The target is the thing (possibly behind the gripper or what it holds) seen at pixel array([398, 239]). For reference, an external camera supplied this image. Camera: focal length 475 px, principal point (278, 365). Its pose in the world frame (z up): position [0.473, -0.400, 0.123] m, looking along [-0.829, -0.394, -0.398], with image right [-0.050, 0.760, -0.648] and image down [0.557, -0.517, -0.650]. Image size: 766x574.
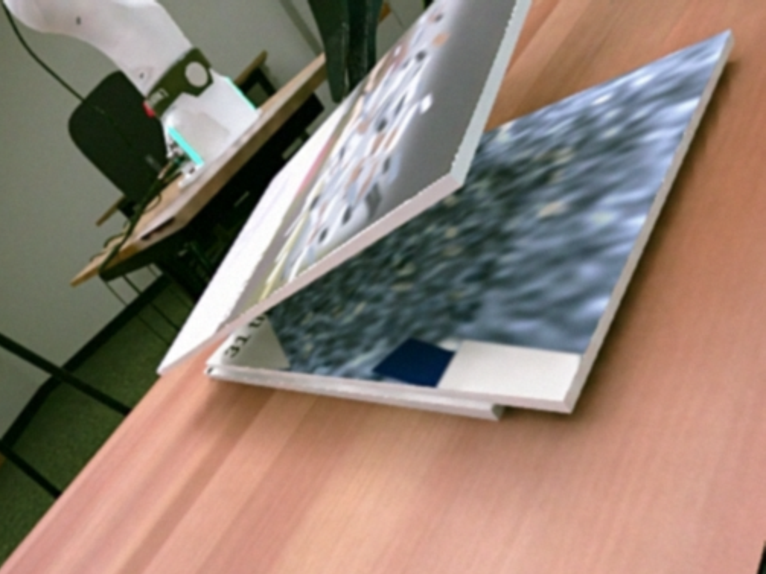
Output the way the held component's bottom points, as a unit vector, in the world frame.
[-0.01, 0.19, -0.98]
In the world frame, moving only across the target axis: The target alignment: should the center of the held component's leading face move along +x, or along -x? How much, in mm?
Unclear from this view: somewhere between 11.0 mm -x and 1.0 mm -x. I'd look again from closer, or from another side.
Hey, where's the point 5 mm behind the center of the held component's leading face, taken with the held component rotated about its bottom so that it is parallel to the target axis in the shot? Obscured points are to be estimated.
(310, 178)
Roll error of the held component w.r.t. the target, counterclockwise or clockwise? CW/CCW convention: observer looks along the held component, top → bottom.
Counterclockwise
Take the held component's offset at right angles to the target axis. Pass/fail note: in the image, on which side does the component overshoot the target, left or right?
Left
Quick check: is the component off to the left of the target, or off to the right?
It's off to the left.
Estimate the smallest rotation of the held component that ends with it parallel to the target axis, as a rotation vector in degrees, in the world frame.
[-11, 0, 0]
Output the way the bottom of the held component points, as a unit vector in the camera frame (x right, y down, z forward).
[0.78, 0.53, 0.32]
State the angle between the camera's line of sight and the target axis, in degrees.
69°
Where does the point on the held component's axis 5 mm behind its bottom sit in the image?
(309, 180)
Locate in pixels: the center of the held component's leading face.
(316, 186)
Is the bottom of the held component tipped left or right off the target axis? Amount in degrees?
Right, 11°
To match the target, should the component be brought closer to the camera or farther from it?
Farther
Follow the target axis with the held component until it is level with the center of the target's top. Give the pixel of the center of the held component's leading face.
(375, 263)
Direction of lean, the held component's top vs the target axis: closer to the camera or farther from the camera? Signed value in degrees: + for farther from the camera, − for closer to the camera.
1
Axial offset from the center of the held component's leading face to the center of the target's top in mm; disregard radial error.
57.3 mm
